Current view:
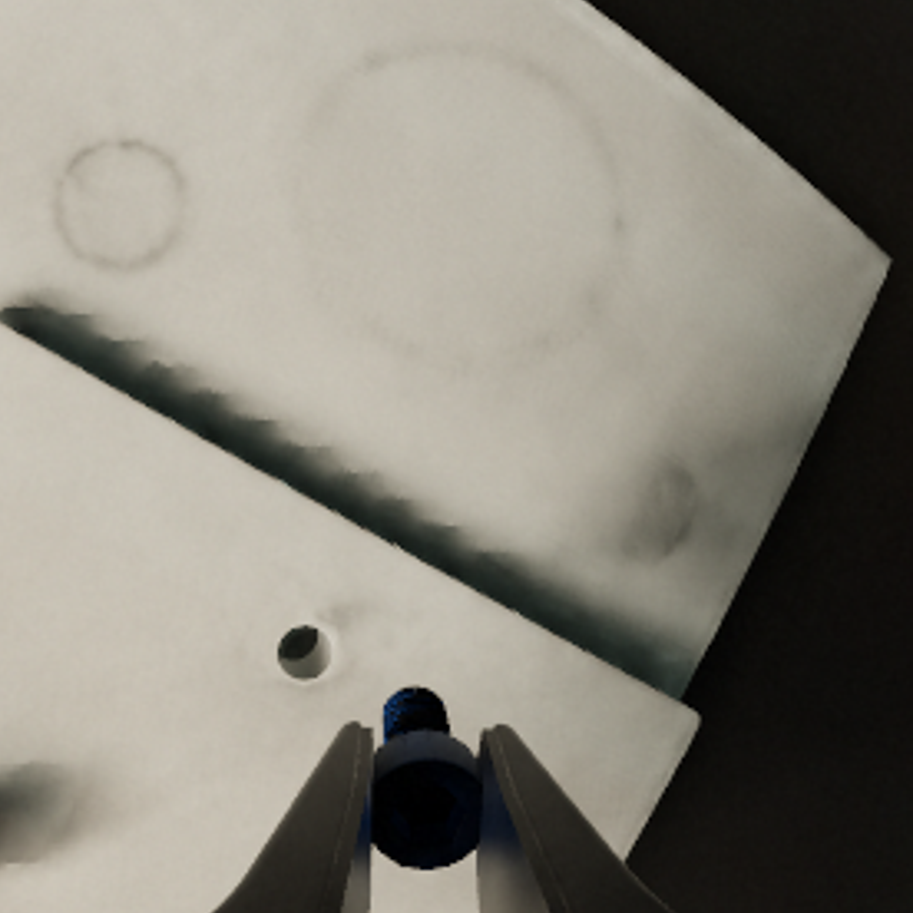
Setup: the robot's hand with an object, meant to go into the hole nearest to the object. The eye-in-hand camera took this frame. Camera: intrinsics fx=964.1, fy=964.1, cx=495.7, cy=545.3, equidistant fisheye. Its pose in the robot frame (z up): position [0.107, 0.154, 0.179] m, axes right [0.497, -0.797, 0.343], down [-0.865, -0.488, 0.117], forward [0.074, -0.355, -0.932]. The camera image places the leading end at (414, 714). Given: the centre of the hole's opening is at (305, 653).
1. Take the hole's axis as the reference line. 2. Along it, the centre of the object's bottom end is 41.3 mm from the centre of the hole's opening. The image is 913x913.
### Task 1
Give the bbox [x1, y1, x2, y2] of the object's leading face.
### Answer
[382, 684, 445, 743]
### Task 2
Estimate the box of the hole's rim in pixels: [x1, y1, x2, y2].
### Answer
[278, 626, 331, 679]
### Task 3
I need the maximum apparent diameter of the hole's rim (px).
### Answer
54 px
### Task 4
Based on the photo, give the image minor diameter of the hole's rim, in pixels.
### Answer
52 px
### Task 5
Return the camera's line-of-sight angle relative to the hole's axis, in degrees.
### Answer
15.7°
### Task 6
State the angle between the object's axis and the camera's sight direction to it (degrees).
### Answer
21.3°
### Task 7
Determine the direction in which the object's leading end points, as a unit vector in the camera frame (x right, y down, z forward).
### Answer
[-0.13, -0.19, 0.97]
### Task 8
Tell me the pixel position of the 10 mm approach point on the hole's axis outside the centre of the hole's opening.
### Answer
(315, 667)
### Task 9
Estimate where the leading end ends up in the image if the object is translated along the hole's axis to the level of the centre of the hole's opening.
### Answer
(347, 643)
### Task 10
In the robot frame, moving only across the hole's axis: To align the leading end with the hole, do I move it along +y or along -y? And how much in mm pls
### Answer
+y, 5.4 mm
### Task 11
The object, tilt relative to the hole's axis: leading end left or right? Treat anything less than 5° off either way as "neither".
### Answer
Right
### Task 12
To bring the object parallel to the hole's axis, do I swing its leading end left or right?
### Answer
Left
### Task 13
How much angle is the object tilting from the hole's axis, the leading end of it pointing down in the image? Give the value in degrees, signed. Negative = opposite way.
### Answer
-4.0
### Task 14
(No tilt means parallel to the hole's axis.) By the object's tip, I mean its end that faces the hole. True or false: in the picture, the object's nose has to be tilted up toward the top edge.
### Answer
False
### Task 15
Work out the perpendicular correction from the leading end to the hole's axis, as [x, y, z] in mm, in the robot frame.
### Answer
[-4.7, 5.4, 0.0]
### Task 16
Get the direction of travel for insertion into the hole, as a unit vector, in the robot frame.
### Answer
[0.00, 0.00, -1.00]
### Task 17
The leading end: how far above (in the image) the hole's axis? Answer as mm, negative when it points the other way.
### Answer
+1.2
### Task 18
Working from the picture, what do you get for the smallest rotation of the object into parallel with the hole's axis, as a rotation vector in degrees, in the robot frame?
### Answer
[9, 10, 0]
